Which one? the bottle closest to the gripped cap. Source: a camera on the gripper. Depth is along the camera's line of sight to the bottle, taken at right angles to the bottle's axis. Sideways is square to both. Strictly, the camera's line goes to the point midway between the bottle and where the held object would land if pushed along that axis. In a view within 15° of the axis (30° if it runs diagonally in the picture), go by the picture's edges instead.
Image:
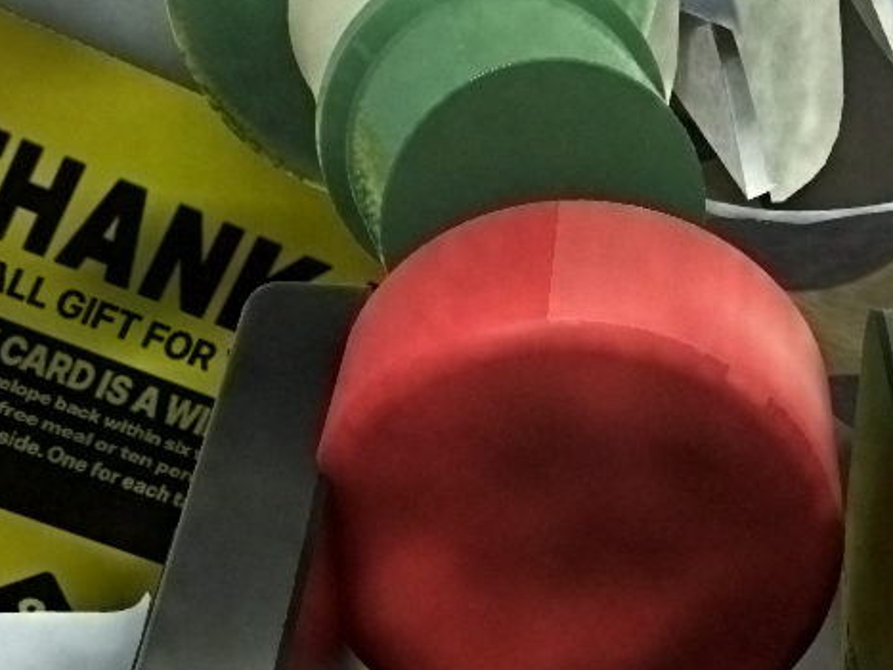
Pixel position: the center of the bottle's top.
[545, 220]

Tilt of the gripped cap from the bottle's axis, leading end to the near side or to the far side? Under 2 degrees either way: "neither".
neither

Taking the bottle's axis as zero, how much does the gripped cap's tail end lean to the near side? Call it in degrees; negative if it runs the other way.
-0.5

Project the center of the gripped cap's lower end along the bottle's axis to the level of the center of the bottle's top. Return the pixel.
[503, 261]

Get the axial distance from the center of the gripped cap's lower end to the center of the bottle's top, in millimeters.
24.0 mm

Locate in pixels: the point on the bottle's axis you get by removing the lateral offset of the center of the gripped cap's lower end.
[633, 366]

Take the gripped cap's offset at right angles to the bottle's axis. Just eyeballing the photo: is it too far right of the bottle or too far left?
It's too far left.

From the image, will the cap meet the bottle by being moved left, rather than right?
No

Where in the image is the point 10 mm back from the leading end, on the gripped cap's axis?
[576, 521]

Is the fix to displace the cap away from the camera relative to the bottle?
No

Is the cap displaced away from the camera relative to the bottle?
Yes

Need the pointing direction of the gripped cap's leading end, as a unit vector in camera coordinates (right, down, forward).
[0.03, -0.46, 0.89]

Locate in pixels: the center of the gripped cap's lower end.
[583, 414]

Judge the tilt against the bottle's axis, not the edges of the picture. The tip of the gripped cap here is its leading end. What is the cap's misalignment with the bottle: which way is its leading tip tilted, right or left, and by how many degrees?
Right, 16.2 degrees
